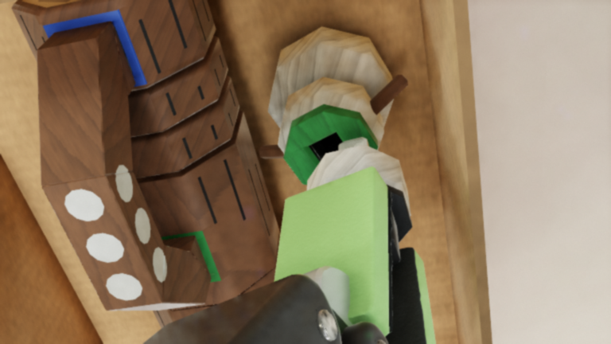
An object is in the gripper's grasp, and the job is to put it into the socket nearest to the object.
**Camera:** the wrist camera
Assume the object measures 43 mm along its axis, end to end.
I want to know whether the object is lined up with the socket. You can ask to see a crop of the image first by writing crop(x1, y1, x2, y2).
crop(270, 50, 440, 220)
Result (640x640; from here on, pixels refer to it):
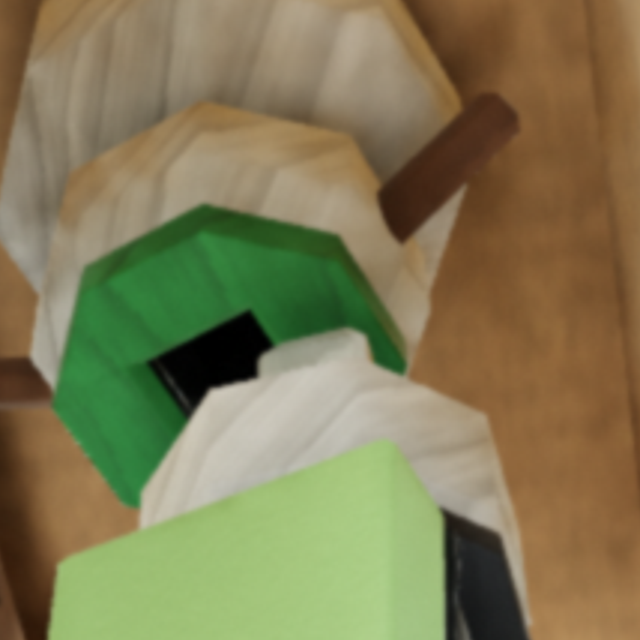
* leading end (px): (324, 363)
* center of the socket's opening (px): (228, 388)
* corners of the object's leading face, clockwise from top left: (268, 337), (356, 316), (379, 387), (292, 408)
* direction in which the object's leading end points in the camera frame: [0.04, -0.62, 0.79]
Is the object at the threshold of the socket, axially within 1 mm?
yes
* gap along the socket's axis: 0.7 mm
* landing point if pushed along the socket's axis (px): (323, 357)
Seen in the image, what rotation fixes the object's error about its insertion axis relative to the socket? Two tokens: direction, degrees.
anticlockwise 14
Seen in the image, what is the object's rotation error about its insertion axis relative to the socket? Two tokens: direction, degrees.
clockwise 14
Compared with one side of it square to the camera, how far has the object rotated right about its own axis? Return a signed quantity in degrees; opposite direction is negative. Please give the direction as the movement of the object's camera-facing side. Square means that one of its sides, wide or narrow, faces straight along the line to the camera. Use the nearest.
-13
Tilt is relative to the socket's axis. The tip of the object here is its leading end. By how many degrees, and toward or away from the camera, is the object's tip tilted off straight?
4 degrees, toward the camera.
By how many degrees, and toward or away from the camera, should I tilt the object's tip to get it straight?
4 degrees, away from the camera.
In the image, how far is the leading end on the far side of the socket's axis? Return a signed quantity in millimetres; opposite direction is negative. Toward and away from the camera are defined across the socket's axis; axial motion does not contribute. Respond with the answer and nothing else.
-2.6
